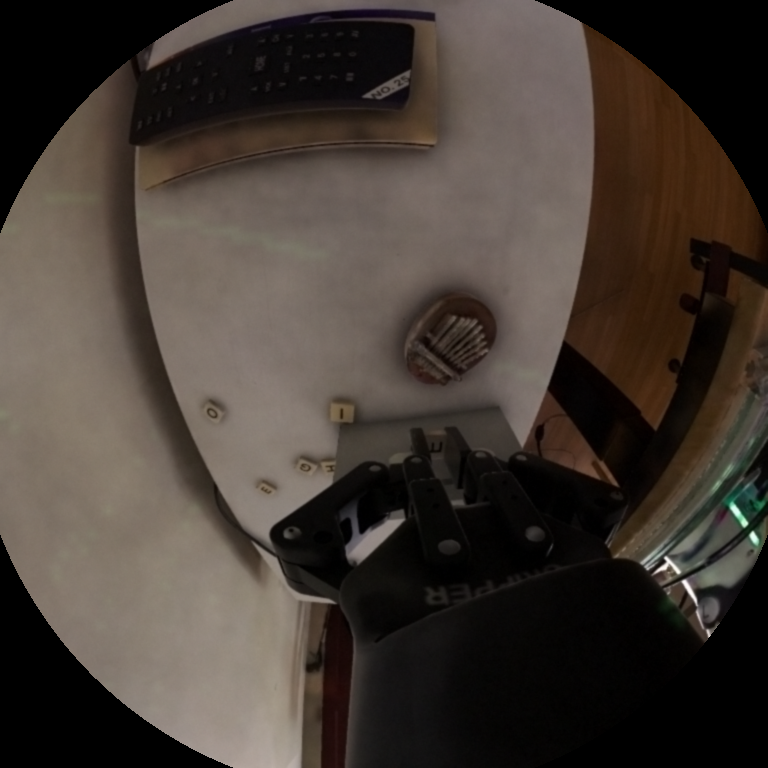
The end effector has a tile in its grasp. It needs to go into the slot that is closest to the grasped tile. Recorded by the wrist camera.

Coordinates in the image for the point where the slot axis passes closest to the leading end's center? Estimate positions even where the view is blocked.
(449, 457)

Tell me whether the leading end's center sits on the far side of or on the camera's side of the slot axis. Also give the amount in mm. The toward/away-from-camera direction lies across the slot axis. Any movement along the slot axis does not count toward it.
0 mm

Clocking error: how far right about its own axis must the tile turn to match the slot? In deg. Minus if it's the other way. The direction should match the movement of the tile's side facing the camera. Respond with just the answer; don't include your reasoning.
0.4

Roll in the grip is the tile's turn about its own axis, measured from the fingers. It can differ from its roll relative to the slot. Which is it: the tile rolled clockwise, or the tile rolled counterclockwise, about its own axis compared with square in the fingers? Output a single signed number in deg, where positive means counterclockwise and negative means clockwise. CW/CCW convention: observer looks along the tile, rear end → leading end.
-0.4

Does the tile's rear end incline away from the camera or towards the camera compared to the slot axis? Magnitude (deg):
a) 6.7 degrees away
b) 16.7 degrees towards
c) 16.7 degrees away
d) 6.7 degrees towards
a

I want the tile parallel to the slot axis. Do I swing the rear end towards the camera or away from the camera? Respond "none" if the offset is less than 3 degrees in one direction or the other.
Towards

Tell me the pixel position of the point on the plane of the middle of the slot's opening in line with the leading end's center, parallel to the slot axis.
(431, 481)

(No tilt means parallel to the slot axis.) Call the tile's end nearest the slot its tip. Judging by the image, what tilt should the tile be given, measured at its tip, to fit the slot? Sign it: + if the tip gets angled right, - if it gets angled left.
4.6°

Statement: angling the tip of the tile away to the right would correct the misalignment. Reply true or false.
true

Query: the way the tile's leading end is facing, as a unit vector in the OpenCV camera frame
[0.02, 0.90, 0.44]

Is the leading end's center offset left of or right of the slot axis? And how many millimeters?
Left, 11 mm

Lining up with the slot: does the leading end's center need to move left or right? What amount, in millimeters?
Right, 11 mm

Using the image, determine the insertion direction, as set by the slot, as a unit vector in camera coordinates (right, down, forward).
[0.12, 0.84, 0.53]

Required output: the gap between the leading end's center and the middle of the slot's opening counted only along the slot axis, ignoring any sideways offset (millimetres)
24 mm

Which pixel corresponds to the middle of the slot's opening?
(447, 481)

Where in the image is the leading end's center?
(430, 457)
